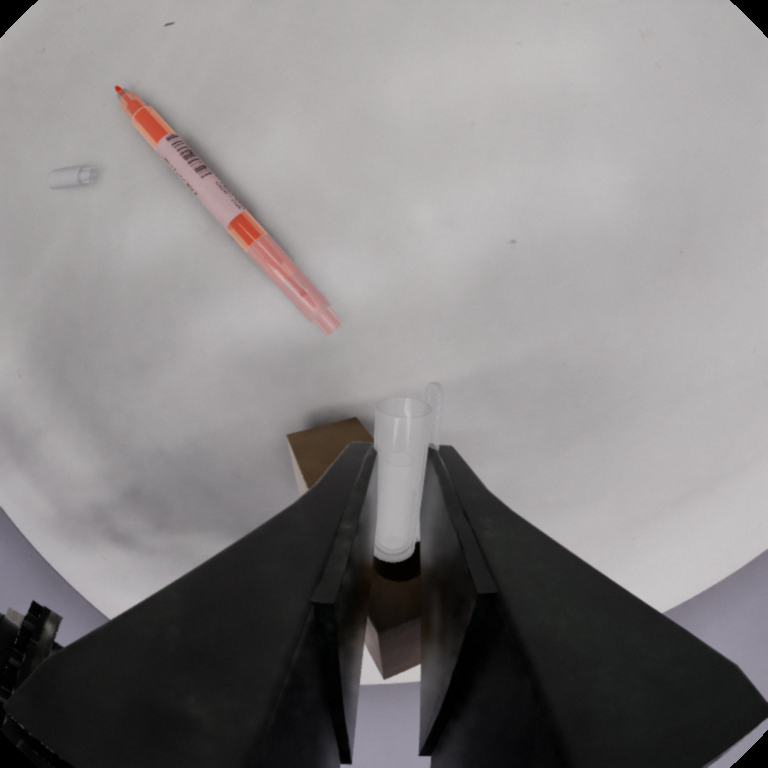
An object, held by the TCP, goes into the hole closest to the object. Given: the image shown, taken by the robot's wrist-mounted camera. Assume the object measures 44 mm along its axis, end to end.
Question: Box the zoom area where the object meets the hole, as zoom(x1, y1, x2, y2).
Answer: zoom(290, 400, 570, 680)
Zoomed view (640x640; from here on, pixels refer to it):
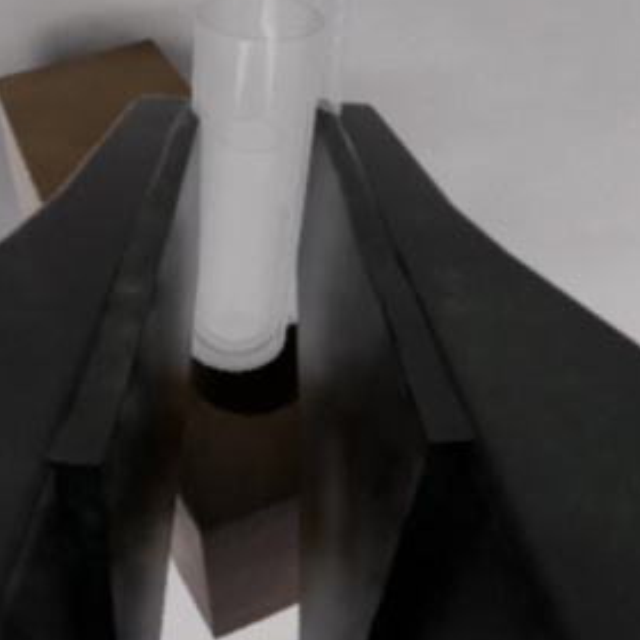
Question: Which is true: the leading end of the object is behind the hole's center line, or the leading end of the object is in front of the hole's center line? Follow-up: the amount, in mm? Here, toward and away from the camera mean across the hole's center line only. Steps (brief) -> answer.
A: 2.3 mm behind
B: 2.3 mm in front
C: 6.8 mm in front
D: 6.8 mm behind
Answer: Leading end at (246, 331), hole at (265, 355)
Gap along the axis ≈ 1.6 mm
Pushed straight in, it lands at (247, 339)
Its miss has a component of 15.6 px away from the viewer
Scale that way ≈ 6.74 px/mm
Offset = 15.6 / 6.74 = 2.3 mm
Answer: A
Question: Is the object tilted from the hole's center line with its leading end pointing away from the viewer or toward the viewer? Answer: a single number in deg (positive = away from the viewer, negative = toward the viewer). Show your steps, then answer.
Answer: Leading end at (246, 331)
30 mm back along its center line: (268, 105)
If it were straight, that would be at (243, 129)
The difference has a component of 27.8 px away from the viewer
At about 6.4 px/mm, that's 27.8 / 6.4 = 4.3 mm
Its rear end leans asin(4.3 / 30) = 8° that way, so its leading end points toward the viewer
Answer: -8
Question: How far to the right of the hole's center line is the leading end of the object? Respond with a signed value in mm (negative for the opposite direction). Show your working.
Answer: Leading end at (246, 331), hole at (265, 355)
Gap along the axis ≈ 1.6 mm
Pushed straight in, it lands at (247, 339)
Its miss has a component of 18.5 px to the left
Scale that way ≈ 8.72 px/mm
Offset = 18.5 / 8.72 = 2.1 mm
Answer: -2.1
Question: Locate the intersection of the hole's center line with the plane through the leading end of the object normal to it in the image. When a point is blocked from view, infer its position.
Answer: (265, 347)
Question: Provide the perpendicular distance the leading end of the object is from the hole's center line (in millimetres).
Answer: 3.1 mm
